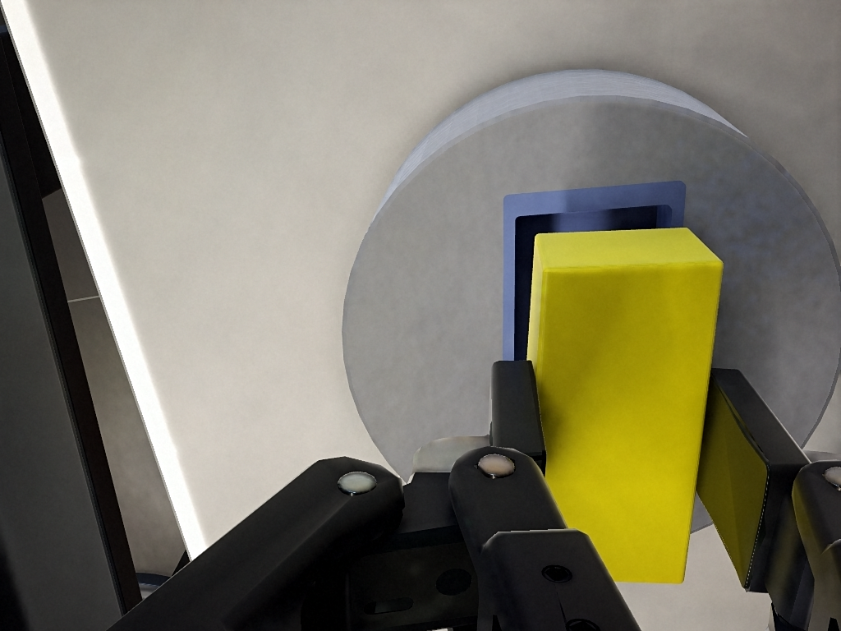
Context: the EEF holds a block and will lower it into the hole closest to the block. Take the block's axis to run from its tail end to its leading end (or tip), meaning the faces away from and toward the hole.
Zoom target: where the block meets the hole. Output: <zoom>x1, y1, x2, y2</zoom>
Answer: <zoom>380, 130, 840, 590</zoom>
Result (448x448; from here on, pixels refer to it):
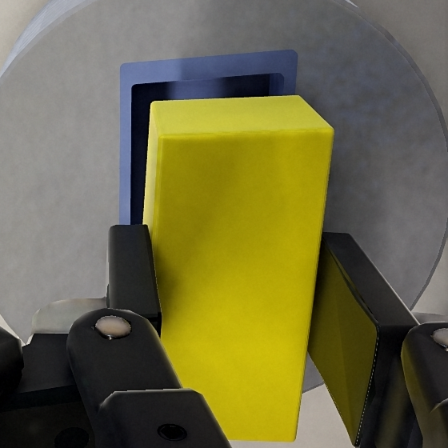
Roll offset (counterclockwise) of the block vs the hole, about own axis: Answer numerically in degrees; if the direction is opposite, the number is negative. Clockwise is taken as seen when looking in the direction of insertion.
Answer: -3
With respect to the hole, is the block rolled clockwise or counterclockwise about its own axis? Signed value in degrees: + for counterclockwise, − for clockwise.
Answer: -3
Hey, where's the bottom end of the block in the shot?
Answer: [212, 236]
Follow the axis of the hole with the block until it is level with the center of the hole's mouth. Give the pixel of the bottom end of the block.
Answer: [207, 211]
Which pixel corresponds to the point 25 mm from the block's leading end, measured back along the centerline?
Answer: [230, 287]
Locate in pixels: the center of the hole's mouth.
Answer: [202, 213]
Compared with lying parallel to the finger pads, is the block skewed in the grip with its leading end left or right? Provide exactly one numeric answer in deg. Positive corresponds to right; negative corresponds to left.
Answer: 0
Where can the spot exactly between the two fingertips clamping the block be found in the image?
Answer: [223, 275]
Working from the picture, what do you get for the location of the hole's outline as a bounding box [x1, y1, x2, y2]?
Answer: [129, 74, 285, 338]
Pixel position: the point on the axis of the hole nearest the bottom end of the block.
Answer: [207, 237]
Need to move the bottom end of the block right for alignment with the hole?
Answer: No
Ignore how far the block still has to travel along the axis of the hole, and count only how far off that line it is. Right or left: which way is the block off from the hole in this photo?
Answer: It's off to the right.
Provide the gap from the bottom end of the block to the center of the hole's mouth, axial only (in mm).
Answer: 12.7 mm
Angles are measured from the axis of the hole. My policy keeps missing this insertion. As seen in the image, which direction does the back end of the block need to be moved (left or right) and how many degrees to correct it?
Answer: Left, 3 degrees
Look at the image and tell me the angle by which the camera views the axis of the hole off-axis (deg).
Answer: 24°
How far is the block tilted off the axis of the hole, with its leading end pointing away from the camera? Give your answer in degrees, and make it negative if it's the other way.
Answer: 3
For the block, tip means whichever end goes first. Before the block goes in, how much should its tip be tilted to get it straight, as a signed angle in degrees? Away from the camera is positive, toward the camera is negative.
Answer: -3°
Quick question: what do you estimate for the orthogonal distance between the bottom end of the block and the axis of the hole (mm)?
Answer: 1.1 mm
